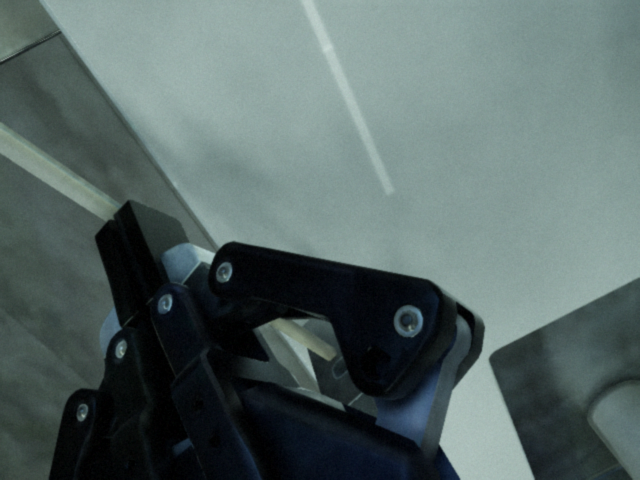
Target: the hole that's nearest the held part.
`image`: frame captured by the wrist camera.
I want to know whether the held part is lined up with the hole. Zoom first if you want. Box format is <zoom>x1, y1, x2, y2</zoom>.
<zoom>260, 300, 360, 400</zoom>
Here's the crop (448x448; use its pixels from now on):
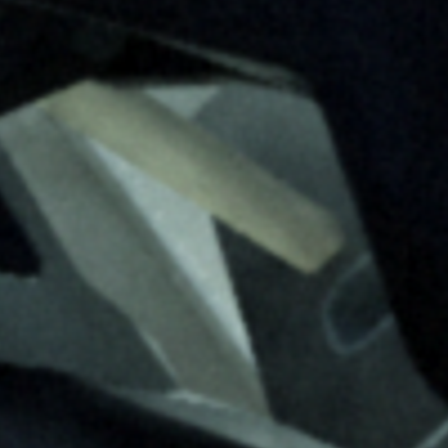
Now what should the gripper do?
Swing the held part's tail end 3° down in the image, pivoting on its leading end. Shift the held part 2.3 mm down in the image and 4.9 mm closer to the camera. Then slide it straight in.
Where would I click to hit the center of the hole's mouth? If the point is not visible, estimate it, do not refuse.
(364, 299)
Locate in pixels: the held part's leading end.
(319, 244)
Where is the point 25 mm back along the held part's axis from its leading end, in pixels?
(131, 119)
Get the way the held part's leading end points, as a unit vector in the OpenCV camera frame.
[0.66, 0.54, 0.52]
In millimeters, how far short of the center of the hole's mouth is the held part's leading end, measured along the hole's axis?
3.7 mm
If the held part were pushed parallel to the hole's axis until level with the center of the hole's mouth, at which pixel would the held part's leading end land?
(347, 260)
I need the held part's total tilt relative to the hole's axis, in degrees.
3°
